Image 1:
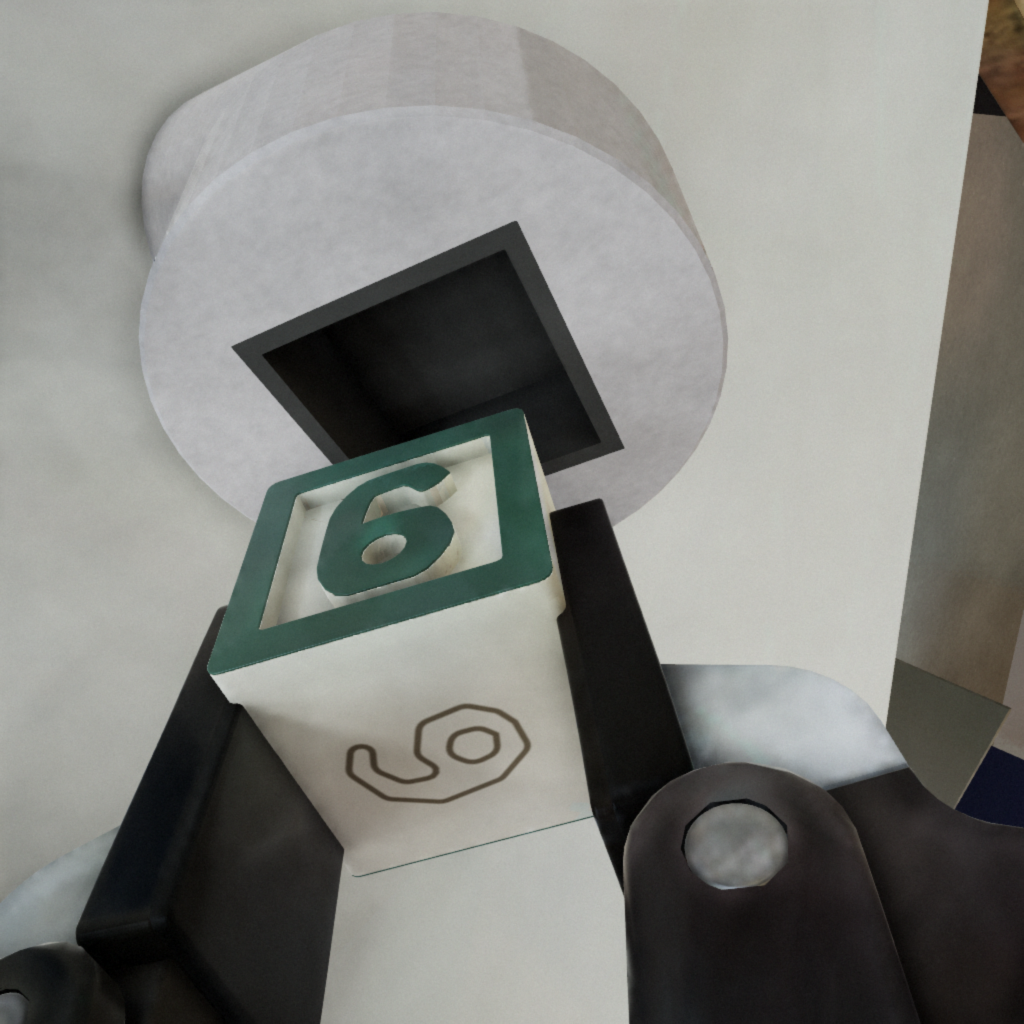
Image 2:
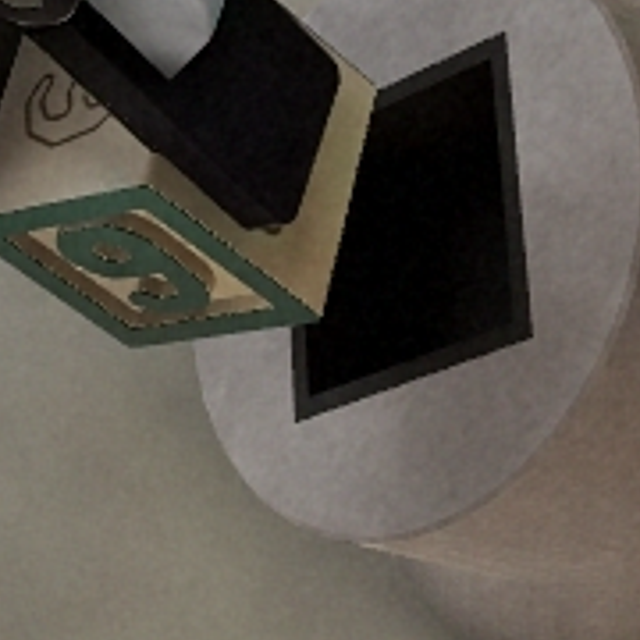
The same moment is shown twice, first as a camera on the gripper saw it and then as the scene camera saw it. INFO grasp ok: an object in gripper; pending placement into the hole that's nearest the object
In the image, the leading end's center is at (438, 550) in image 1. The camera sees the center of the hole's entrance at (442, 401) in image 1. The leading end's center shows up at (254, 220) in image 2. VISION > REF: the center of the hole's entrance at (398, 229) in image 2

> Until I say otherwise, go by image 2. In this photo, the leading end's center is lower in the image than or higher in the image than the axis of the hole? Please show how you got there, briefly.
Leading end at (254, 220), hole at (398, 229)
Gap along the axis ≈ 21.8 mm
Pushed straight in, it lands at (385, 264)
Its miss has a component of 37.3 px toward the bottom of the picture
Scale that way ≈ 8.27 px/mm
Offset = 37.3 / 8.27 = 4.5 mm
Answer: Lower
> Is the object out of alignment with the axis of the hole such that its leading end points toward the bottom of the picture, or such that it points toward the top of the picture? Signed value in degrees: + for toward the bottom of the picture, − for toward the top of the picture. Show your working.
Leading end at (254, 220)
10 mm back along its center line: (199, 178)
If it were straight, that would be at (190, 199)
The difference has a component of 22.8 px toward the top of the picture
At about 8.82 px/mm, that's 22.8 / 8.82 = 2.6 mm
Its back end leans asin(2.6 / 10) = 15° that way, so its leading end points toward the bottom of the picture
Answer: 15
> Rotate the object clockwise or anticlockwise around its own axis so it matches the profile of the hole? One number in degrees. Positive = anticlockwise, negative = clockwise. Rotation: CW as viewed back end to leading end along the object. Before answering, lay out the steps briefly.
Across its leading end, its midline runs from (224, 336) to (283, 110)
Matched to the hole, that would run from (238, 332) to (269, 114)
So it's rolled about 8° clockwise
Answer: 8
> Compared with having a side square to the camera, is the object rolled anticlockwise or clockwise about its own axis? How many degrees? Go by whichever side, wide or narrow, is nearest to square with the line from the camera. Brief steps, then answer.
Across its leading end, its midline runs from (224, 336) to (283, 110)
Square to the camera, that would run from (175, 323) to (334, 117)
So it's rolled about 34° anticlockwise
Answer: Anticlockwise, 34°
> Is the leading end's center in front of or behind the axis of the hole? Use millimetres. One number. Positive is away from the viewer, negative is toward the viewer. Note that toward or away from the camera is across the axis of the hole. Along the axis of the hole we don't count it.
0.3
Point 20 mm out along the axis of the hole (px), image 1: (443, 513)
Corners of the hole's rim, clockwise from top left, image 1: (260, 354), (504, 249), (601, 442), (396, 514)
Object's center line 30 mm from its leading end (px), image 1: (439, 747)
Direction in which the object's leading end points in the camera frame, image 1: [-0.08, -0.55, 0.83]
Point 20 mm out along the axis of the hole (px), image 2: (280, 188)
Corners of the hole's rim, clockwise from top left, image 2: (296, 146), (491, 57), (513, 322), (308, 397)
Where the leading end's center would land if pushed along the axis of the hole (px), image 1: (438, 426)
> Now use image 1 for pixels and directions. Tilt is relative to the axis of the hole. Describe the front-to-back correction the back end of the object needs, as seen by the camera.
Leaning away from the camera
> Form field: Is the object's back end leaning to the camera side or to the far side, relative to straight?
The back end leans 15° to the camera side.
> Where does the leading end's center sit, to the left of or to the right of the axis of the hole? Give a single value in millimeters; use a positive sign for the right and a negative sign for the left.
-0.6
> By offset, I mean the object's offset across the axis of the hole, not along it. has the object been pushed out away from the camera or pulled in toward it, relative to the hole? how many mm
pushed out away from the camera, 4.5 mm
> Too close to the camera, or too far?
Too far.
